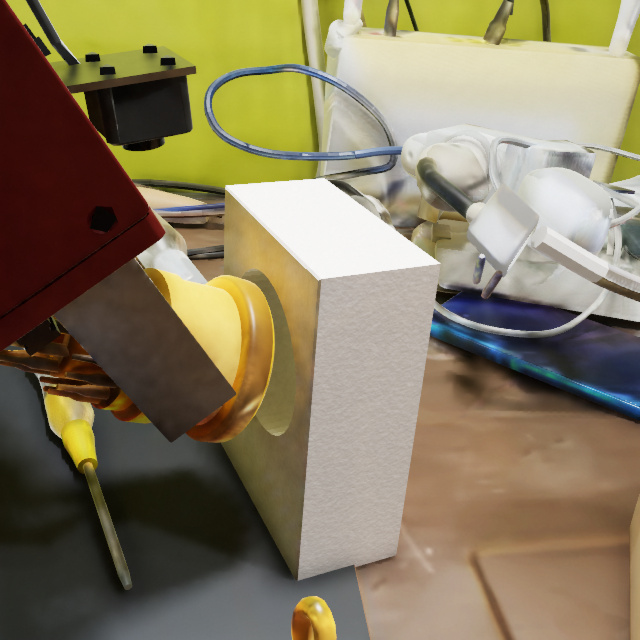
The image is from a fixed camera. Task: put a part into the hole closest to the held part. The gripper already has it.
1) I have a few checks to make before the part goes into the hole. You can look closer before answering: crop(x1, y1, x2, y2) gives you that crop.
crop(10, 230, 340, 560)
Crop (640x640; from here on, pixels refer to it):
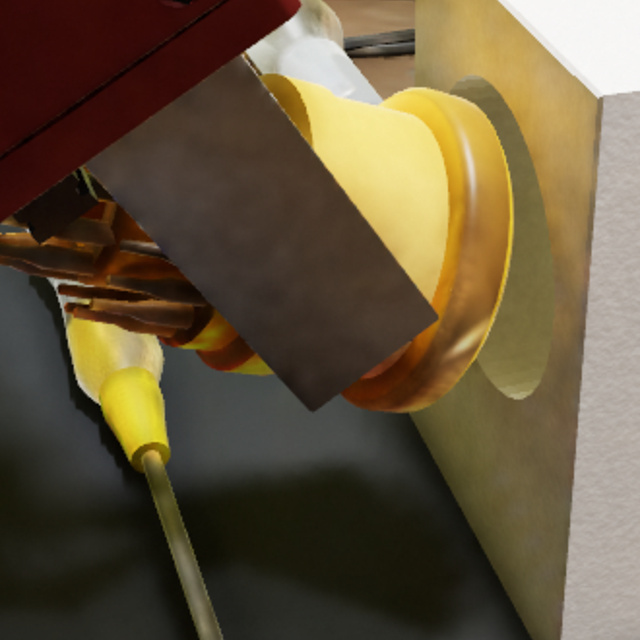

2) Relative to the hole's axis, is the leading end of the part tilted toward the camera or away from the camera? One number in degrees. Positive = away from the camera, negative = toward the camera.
15

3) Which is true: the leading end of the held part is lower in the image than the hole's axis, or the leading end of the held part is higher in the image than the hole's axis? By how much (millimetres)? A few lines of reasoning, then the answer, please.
Leading end at (430, 253), hole at (489, 237)
Gap along the axis ≈ 11.5 mm
Pushed straight in, it lands at (491, 243)
Its miss has a component of 6.7 px down in the image
Scale that way ≈ 5.56 px/mm
Offset = 6.7 / 5.56 = 1.2 mm
Answer: lower, 1.2 mm

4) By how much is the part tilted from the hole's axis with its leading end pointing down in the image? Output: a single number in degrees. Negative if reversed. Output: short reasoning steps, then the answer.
Leading end at (430, 253)
50 mm back along its center line: (159, 205)
If it were straight, that would be at (141, 301)
The difference has a component of 90.1 px up in the image
At about 6.19 px/mm, that's 90.1 / 6.19 = 14.6 mm
Its tail end leans asin(14.6 / 50) = 17° that way, so its leading end points down in the image
Answer: 17
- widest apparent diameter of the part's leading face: 312 px
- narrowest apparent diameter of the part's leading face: 157 px
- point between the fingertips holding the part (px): (314, 269)
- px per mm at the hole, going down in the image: 5.6
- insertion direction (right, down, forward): [0.91, -0.14, 0.40]
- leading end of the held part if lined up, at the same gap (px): (429, 246)
